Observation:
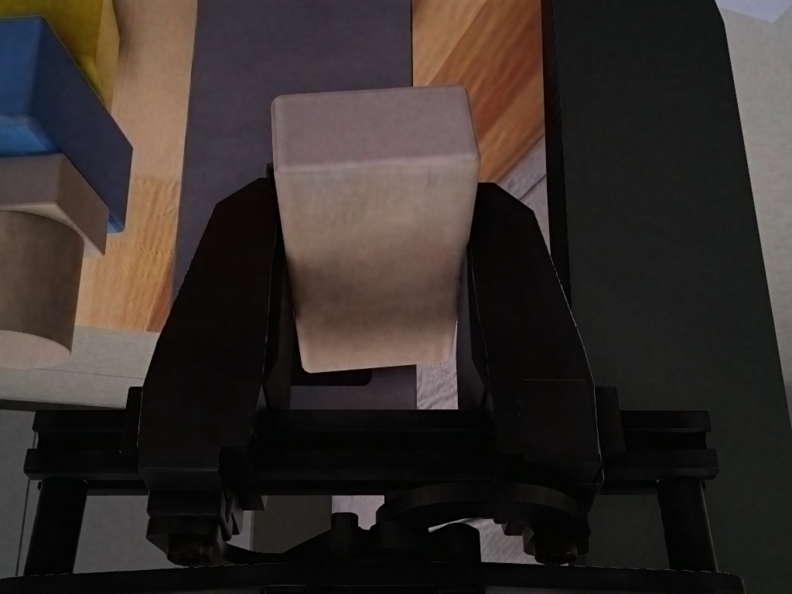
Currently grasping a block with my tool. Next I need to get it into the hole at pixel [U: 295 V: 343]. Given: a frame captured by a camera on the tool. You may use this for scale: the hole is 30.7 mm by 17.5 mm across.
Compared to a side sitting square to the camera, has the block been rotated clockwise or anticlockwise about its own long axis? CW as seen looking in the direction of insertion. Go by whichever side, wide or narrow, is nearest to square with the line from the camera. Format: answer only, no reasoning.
Anticlockwise
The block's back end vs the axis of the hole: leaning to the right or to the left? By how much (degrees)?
Right, 1°
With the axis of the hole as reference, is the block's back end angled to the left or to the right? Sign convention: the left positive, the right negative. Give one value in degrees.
-1
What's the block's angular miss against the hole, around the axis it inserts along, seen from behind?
5 degrees counterclockwise
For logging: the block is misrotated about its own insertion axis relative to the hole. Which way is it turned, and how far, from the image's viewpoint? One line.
counterclockwise 5 degrees
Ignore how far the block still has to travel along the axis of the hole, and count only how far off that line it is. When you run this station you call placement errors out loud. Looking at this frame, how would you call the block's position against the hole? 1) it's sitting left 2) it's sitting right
2
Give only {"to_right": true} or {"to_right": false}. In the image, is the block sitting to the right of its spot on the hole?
{"to_right": true}
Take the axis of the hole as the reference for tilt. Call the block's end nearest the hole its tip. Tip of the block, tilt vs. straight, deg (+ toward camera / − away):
10°
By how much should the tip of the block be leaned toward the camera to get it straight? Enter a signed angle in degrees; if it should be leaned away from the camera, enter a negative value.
-10°
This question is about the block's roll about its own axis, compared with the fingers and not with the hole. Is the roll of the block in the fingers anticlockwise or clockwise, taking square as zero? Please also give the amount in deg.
Anticlockwise, 5°
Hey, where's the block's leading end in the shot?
(374, 335)
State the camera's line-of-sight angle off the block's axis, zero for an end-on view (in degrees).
29°
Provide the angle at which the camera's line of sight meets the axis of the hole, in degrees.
19°
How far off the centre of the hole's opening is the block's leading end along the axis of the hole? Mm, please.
2.2 mm
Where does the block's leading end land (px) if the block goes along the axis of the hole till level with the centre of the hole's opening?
(374, 339)
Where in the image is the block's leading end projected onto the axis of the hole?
(294, 339)
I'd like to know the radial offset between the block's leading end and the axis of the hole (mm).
15.8 mm
